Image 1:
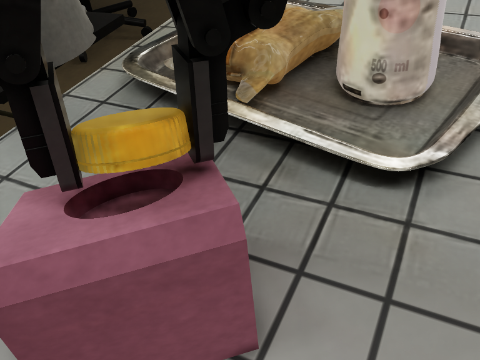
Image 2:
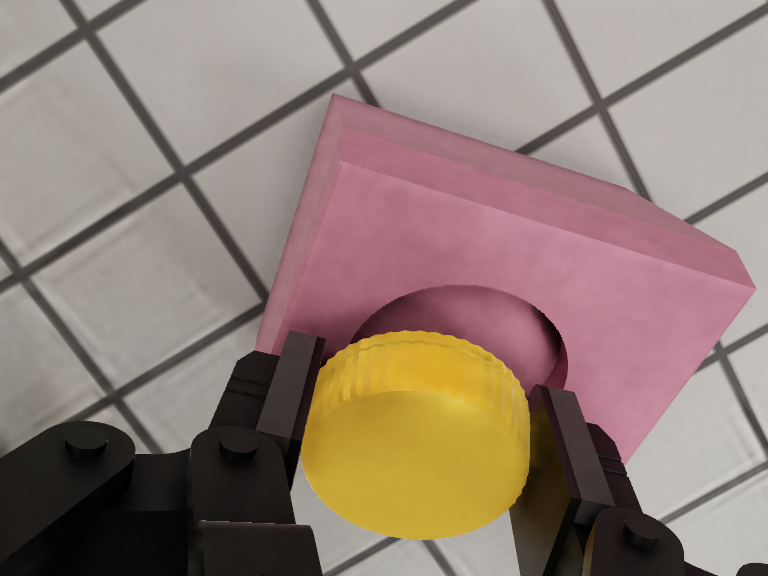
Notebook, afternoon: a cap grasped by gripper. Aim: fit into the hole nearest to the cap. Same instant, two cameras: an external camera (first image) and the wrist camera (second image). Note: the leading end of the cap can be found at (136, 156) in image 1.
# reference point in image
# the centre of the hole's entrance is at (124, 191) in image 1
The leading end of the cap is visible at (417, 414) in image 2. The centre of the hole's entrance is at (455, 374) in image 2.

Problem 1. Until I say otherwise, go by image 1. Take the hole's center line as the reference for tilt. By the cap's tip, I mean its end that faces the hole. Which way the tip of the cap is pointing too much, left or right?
It points too much to the left.
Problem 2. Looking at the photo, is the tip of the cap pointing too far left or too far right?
It's pointing too far left.
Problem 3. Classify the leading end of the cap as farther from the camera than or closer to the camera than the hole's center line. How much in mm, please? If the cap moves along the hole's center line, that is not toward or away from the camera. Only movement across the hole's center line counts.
1.6 mm farther
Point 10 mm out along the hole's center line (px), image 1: (116, 165)
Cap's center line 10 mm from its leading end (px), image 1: (130, 128)
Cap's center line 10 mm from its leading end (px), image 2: (414, 455)
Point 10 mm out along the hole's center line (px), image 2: (458, 411)
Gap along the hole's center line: 10.9 mm
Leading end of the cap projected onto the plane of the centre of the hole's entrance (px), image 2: (416, 373)
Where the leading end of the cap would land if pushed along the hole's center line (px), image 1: (144, 184)
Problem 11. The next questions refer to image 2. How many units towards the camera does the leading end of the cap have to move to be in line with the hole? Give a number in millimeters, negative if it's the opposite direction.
-0.7
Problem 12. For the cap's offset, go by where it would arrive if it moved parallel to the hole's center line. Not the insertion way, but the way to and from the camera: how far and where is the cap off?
0.7 mm too close to the camera
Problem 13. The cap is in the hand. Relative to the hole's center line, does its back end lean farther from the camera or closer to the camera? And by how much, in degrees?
0 degrees
